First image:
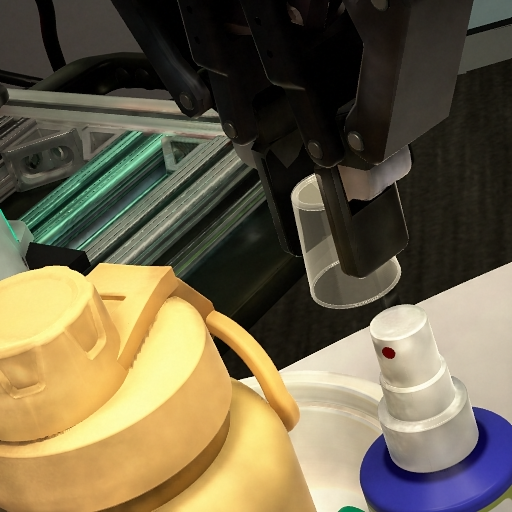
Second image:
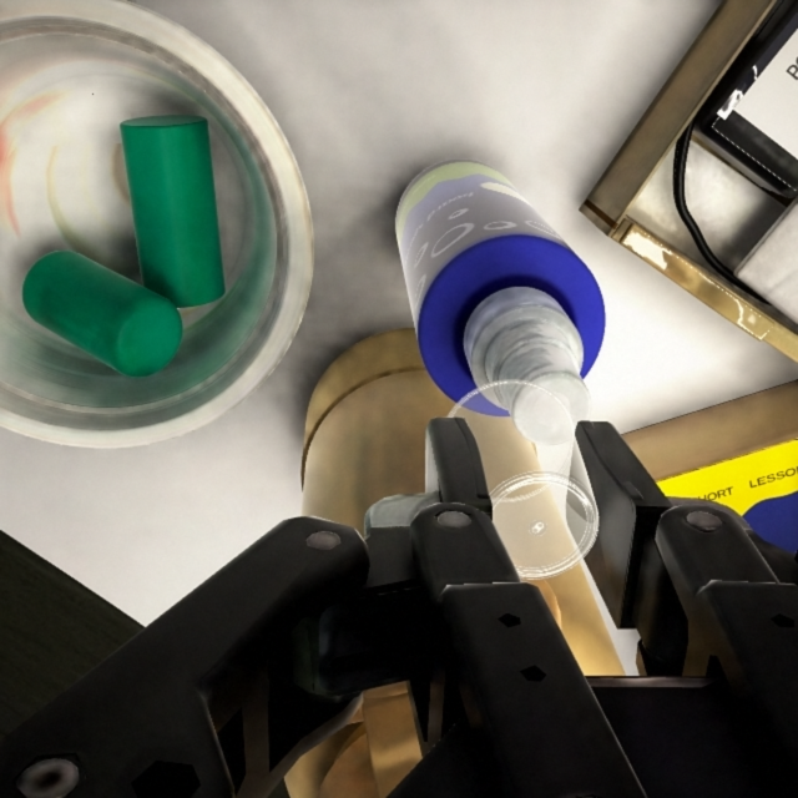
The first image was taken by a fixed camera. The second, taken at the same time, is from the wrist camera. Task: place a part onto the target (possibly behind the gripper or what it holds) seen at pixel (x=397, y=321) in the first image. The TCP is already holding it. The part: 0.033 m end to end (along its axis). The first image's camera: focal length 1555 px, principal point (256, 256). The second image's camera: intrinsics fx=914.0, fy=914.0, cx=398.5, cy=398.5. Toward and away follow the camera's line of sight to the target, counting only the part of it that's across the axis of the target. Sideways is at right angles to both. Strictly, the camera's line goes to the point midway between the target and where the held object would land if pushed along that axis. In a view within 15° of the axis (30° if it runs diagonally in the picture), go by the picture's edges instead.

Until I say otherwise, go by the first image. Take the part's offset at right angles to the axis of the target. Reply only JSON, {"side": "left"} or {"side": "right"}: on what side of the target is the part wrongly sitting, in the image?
{"side": "left"}

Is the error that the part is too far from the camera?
Yes
